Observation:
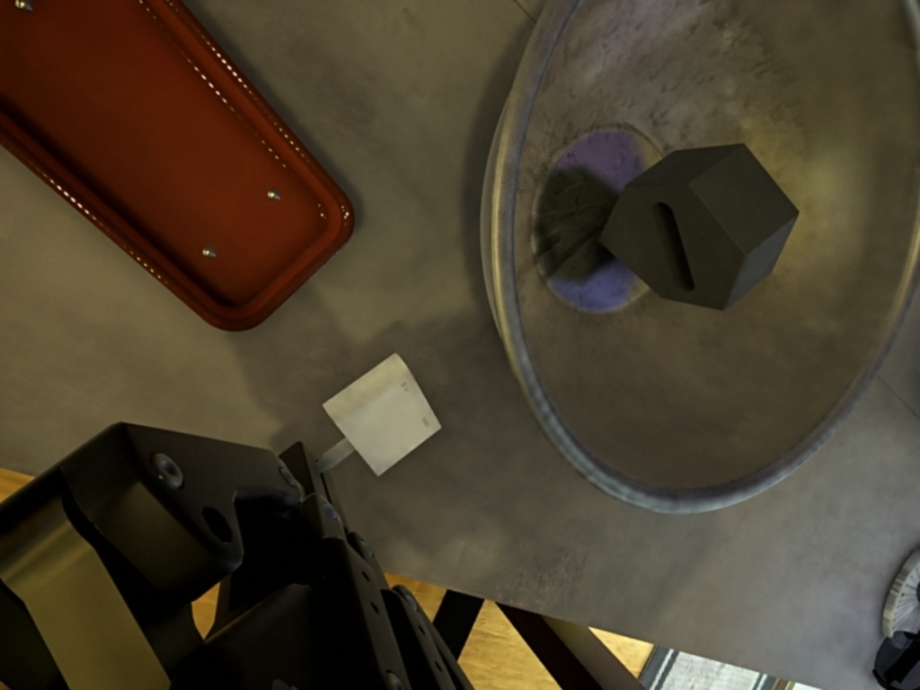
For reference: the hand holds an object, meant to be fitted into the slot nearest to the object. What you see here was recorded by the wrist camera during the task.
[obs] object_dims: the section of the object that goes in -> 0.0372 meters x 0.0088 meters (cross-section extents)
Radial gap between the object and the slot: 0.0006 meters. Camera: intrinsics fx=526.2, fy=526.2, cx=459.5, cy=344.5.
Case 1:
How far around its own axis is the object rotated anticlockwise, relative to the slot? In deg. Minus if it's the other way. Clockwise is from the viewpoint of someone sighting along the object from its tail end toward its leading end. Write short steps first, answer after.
Across its leading end, its midline runs from [413, 385] to [426, 399]
Matched to the slot, that would run from [414, 388] to [424, 396]
So it's rolled about 19° clockwise
=> -19
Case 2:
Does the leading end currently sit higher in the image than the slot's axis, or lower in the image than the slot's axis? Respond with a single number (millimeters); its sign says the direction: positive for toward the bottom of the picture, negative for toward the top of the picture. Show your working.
Leading end at [419, 392], slot at [673, 248]
Gap along the axis ≈ 108.2 mm
Pushed straight in, it lands at [653, 220]
Its miss has a component of 34.4 px toward the top of the picture
Scale that way ≈ 2.69 px/mm
Offset = 34.4 / 2.69 = 12.8 mm
=> -12.8
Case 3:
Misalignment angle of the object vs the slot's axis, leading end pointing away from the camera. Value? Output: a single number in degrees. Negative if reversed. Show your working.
If it were straight, the object would be seen about 83° from end-on
It's seen about 84° from end-on
Its tail end leans 84 - 83 = 1° further from the camera, so its leading end points nearer to the camera
=> -1
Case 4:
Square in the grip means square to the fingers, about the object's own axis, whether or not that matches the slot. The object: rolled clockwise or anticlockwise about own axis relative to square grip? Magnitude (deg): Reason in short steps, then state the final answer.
Across its leading end, its midline runs from [413, 385] to [426, 399]
Square in the fingers, that would run from [414, 388] to [424, 396]
So it's rolled about 19° clockwise
=> Clockwise, 19°
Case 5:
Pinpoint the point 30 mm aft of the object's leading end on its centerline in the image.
[342, 449]
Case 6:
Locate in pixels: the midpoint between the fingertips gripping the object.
[287, 477]
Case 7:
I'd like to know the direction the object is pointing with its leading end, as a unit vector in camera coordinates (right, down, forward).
[0.79, -0.58, 0.22]
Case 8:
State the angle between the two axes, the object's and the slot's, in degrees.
1°
